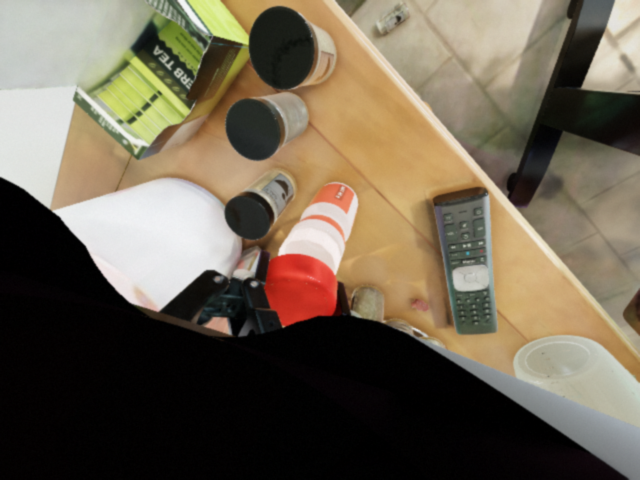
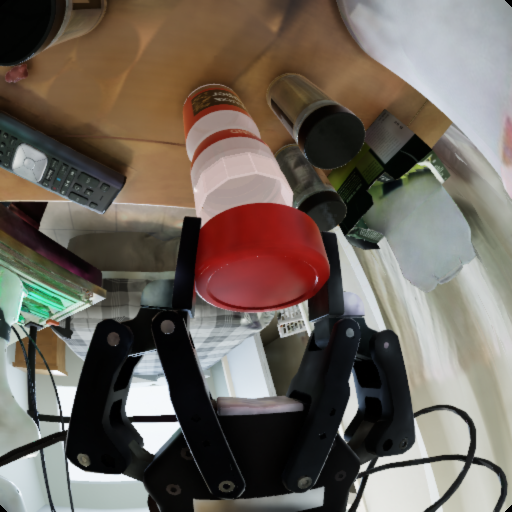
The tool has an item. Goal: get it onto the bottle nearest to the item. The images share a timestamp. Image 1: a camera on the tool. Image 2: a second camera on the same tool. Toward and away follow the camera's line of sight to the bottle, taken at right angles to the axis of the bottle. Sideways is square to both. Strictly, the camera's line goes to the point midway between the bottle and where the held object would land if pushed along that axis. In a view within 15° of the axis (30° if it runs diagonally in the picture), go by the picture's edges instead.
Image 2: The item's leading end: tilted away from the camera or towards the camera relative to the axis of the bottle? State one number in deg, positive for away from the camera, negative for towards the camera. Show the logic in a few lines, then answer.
If it were straight, the item would be seen about 57° from end-on
It's seen about 53° from end-on
Its tail end leans 57 - 53 = 4° towards the camera, so its leading end points away from the camera
So: 4
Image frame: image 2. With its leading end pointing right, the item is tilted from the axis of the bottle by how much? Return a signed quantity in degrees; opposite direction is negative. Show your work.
Leading end at [258, 248]
10 mm back along its center line: [260, 268]
If it were straight, that would be at [264, 268]
The difference has a component of 3.8 px left
At about 2.43 px/mm, that's 3.8 / 2.43 = 1.6 mm
Its tail end leans asin(1.6 / 10) = 9° that way, so its leading end points right
So: 9
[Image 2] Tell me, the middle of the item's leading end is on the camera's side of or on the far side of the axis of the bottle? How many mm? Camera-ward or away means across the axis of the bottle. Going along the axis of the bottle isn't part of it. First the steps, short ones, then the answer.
Image 2: leading end at [258, 248], bottle at [246, 211]
Image 1: leading end at [298, 282], bottle at [306, 264]
Let g be the gap along the axis, d the offset away from image 2's camera, and s the offset to the right in image 2
s ≈ 0.0 mm
In image 2 it looks 16.8 mm out along the axis: 0.74 g + 0.67 d = 16.8
In image 1 it looks 13.8 mm out along the axis: 0.63 g - 0.75 d + 0.17 s = 13.8
Solving: g = 22.4 mm, d = 0.4 mm
So: 0.4 mm to the far side
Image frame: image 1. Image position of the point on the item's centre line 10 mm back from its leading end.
[296, 293]
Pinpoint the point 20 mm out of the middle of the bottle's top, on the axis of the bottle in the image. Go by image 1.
[299, 281]
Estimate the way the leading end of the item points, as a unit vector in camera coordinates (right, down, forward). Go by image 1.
[0.08, -0.60, 0.80]
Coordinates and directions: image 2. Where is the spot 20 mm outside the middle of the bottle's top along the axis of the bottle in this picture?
[256, 244]
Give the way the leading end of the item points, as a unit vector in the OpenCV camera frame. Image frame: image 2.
[-0.08, -0.81, 0.58]
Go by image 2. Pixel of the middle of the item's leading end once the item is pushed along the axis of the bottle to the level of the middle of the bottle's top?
[246, 211]
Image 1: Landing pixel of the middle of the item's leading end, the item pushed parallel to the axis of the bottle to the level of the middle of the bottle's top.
[306, 264]
